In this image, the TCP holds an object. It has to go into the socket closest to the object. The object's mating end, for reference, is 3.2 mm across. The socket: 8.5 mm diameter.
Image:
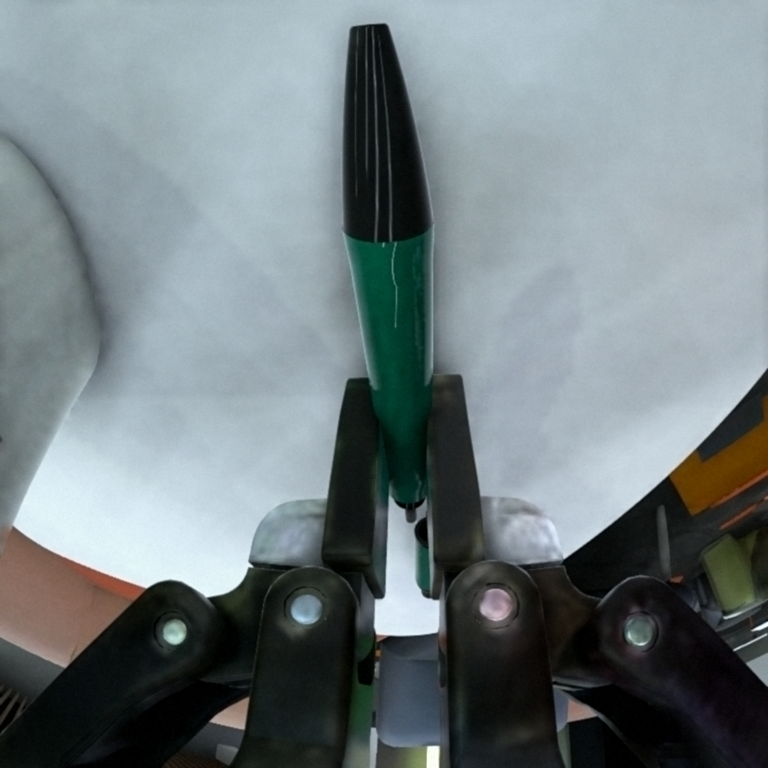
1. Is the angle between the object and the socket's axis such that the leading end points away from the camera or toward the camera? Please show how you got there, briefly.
If it were straight, the object would be seen about 32° from end-on
It's seen about 22° from end-on
Its back end leans 32 - 22 = 10° toward the camera, so its leading end points away from the camera
Final answer: away

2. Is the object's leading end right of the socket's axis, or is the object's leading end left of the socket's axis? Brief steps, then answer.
Leading end at x=411, y=518, socket at x=432, y=530
Gap along the axis ≈ 13.4 mm
Pushed straight in, it lands at x=412, y=540
Its miss has a component of 19.9 px left
Scale that way ≈ 3.21 px/mm
Offset = 19.9 / 3.21 = 6.2 mm
Final answer: left

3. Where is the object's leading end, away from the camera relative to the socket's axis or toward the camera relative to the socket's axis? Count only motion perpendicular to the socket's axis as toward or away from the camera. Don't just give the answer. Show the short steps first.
Leading end at x=411, y=518, socket at x=432, y=530
Gap along the axis ≈ 13.4 mm
Pushed straight in, it lands at x=412, y=540
Its miss has a component of 9.4 px toward the camera
Scale that way ≈ 2.74 px/mm
Offset = 9.4 / 2.74 = 3.4 mm
Final answer: toward
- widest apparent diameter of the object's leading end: 11 px
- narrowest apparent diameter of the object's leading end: 10 px
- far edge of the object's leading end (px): x=411, y=513
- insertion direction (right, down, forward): [0.08, 0.77, 0.63]
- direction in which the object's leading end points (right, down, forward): [0.08, 0.66, 0.75]
